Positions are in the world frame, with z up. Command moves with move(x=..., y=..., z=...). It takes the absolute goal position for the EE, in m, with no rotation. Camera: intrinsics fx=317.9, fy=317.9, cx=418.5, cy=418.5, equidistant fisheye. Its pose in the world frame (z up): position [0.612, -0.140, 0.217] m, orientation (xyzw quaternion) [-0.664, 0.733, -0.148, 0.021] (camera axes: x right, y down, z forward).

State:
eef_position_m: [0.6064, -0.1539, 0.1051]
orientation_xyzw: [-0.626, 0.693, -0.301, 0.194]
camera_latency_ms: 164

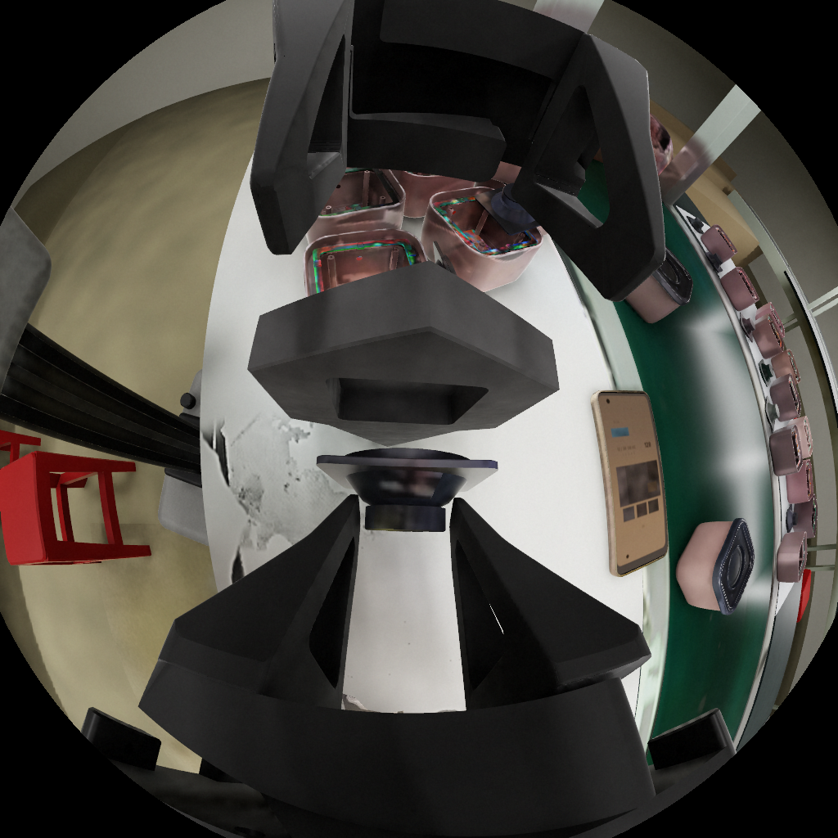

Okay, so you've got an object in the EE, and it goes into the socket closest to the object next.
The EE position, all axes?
[0.6064, -0.1539, 0.1051]

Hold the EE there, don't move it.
move(x=0.6064, y=-0.1539, z=0.1051)
